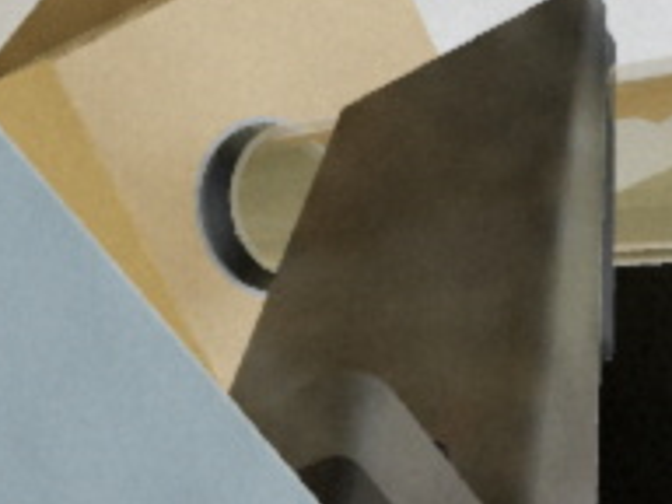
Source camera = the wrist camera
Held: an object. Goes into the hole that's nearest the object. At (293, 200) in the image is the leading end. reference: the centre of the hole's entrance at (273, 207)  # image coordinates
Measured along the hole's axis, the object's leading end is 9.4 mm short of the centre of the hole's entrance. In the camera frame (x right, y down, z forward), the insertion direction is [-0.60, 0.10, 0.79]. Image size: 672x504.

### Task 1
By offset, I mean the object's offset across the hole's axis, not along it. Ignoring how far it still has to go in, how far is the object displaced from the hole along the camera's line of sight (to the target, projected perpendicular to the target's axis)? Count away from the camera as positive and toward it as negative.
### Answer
-3.5 mm
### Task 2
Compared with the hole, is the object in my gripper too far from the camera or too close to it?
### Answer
It's too close to the camera.
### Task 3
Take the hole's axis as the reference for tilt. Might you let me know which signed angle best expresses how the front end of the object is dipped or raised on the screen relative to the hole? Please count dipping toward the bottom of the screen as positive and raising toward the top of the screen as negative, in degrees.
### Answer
-3.6°
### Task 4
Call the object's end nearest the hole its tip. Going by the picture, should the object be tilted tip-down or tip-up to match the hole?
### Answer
tip-down
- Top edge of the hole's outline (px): (255, 123)
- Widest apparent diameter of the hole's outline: 171 px
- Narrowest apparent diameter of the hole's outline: 139 px
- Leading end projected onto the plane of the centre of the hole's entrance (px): (251, 209)
